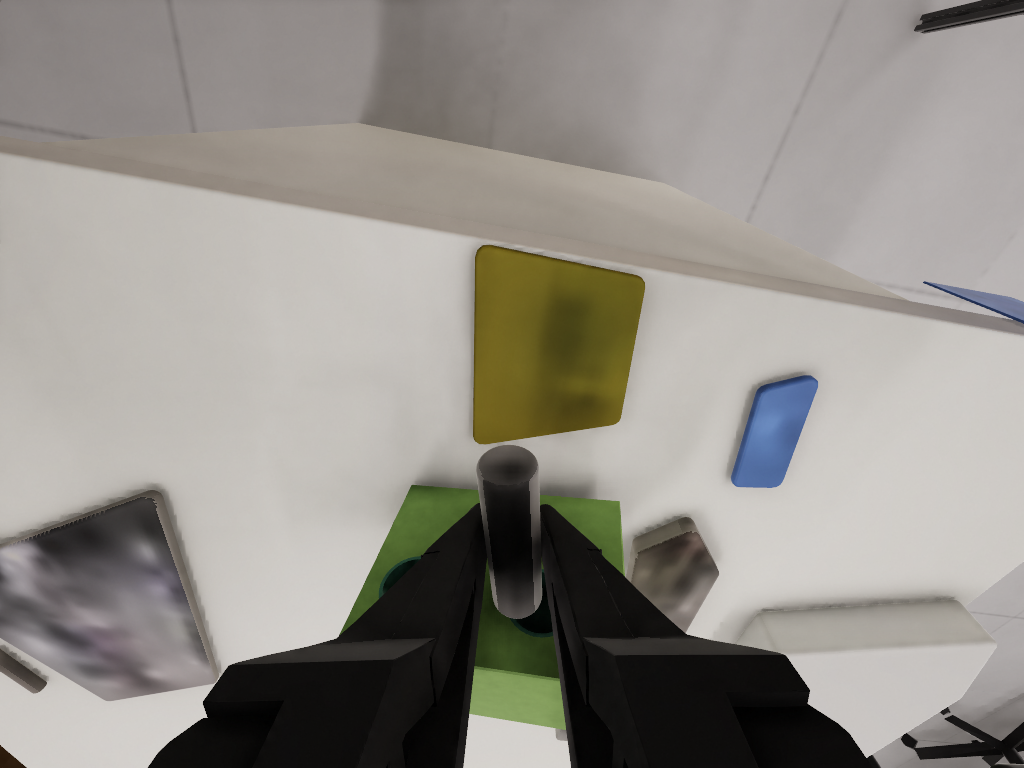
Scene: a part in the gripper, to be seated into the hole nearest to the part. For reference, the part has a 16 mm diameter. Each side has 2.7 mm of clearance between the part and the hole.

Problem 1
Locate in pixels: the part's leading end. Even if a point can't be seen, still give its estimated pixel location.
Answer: (517, 597)
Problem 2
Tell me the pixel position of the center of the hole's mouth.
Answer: (541, 600)
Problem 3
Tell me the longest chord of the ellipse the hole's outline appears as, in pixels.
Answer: 64
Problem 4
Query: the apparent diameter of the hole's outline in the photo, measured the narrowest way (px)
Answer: 61
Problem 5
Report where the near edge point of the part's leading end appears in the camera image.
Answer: (518, 621)
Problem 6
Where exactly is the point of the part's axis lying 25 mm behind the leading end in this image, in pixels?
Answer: (513, 547)
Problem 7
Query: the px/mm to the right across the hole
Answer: 3.0
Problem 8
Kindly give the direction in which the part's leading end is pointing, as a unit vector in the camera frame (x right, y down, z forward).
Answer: [0.05, 0.85, 0.53]
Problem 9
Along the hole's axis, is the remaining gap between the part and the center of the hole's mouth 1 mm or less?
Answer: no
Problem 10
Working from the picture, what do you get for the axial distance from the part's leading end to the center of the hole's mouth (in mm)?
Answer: 5.6
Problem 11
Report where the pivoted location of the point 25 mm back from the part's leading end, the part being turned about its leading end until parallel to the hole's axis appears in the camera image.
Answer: (513, 547)
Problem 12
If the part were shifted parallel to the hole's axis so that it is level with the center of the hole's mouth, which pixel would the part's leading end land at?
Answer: (518, 606)
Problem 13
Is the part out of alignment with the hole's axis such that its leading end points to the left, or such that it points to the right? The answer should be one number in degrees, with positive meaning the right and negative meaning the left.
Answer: 0
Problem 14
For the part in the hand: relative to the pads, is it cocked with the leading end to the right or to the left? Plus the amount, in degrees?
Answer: 1 degree right
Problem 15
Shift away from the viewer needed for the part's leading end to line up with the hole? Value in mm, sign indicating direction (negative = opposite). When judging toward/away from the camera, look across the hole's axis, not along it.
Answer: 1.6
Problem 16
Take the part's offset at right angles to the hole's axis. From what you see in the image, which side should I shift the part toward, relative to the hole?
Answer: The right
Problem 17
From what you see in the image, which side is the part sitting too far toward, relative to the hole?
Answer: The left
